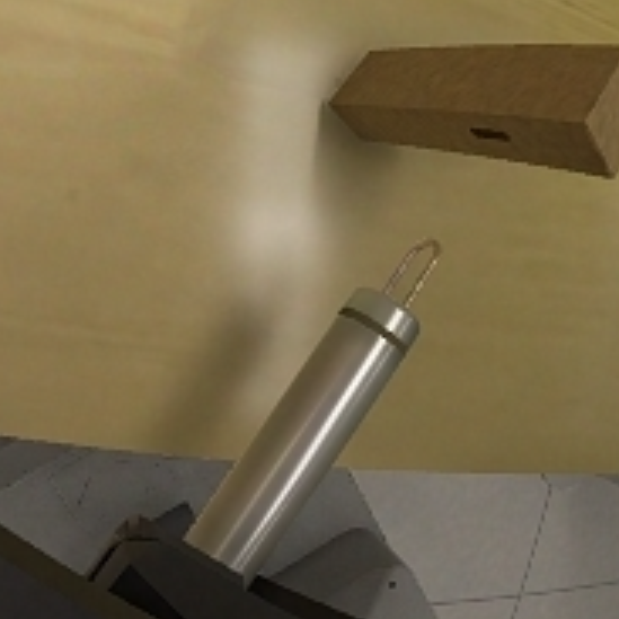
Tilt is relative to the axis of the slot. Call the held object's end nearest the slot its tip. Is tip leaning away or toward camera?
away

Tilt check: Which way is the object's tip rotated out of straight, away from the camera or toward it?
The tip is rotated 4° away from the camera.

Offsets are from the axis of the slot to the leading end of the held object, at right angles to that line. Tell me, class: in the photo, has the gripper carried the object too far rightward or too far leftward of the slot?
It has carried it too far rightward.

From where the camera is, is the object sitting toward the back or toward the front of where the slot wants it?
back

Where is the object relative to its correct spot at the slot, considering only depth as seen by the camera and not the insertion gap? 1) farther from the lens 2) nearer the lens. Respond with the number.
1
